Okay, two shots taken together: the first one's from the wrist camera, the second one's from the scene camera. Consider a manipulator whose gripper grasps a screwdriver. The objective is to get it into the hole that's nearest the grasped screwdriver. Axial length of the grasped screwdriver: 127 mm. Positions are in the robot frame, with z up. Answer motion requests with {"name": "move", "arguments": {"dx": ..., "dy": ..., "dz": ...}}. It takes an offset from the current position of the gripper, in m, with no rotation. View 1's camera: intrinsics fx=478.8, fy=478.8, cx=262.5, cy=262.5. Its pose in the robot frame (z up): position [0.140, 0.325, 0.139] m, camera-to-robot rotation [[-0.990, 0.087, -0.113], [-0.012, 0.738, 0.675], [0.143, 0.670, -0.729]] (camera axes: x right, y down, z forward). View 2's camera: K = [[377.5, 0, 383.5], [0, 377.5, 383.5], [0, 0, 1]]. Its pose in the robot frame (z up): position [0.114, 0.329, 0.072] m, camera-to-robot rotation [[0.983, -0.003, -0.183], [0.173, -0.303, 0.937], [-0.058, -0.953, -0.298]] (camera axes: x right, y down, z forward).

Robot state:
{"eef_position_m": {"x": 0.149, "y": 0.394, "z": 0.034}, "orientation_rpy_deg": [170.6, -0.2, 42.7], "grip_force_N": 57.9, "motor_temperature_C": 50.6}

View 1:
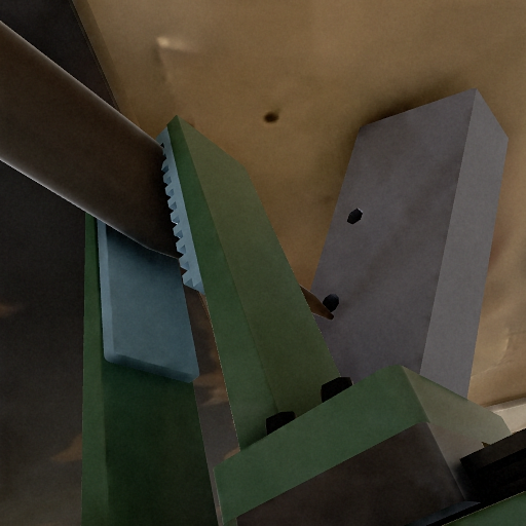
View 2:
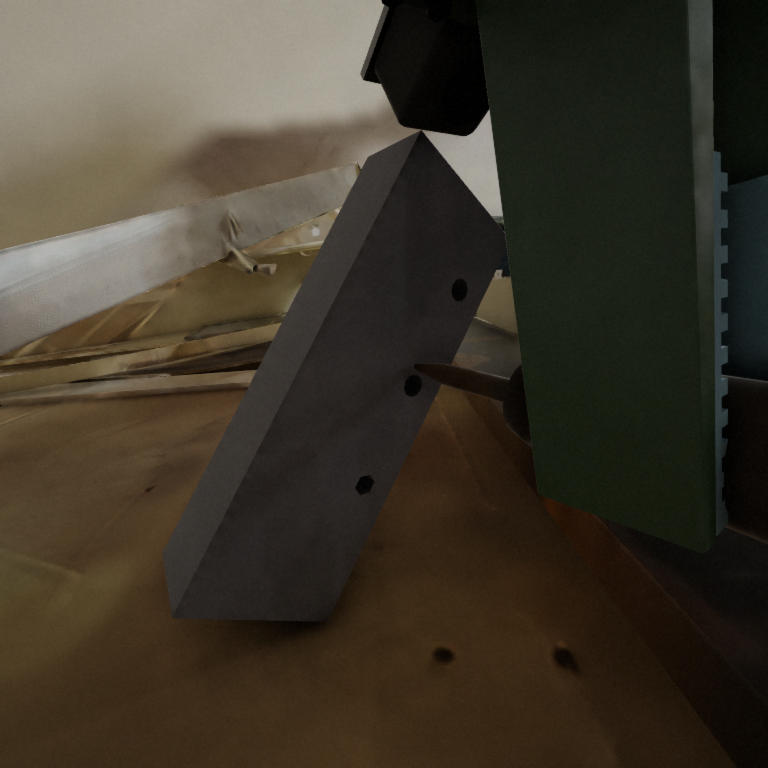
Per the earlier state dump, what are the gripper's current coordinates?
{"x": 0.149, "y": 0.394, "z": 0.034}
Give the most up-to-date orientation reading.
[170.6, -0.2, 42.7]
